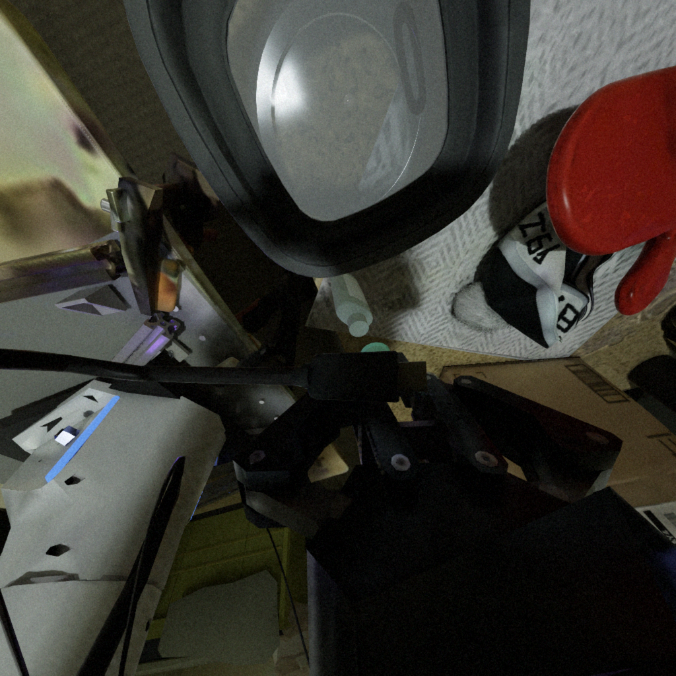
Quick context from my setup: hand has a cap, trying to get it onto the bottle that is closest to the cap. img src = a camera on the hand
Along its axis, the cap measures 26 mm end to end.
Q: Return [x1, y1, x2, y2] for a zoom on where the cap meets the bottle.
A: [320, 290, 420, 390]
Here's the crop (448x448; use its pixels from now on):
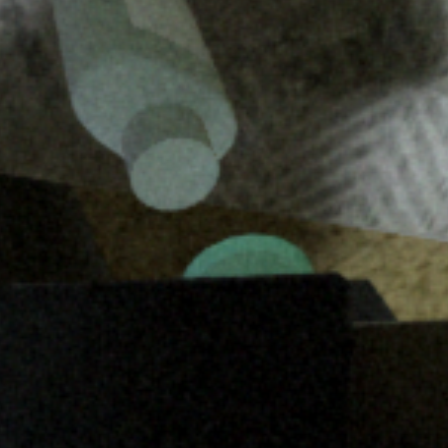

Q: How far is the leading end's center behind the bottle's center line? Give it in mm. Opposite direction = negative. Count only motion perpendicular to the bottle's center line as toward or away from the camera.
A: -2

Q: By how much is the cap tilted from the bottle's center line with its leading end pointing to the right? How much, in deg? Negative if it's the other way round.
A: 3

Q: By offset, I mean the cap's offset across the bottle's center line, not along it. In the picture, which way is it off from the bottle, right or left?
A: right

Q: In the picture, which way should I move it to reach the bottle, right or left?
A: left
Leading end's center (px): (246, 285)
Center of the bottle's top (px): (174, 175)
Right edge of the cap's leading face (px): (312, 267)
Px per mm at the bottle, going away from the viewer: 4.0
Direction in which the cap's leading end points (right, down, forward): [-0.05, -0.62, 0.79]

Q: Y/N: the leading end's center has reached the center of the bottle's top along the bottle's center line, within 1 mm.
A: No
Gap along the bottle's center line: 37 mm
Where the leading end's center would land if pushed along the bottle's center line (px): (201, 158)
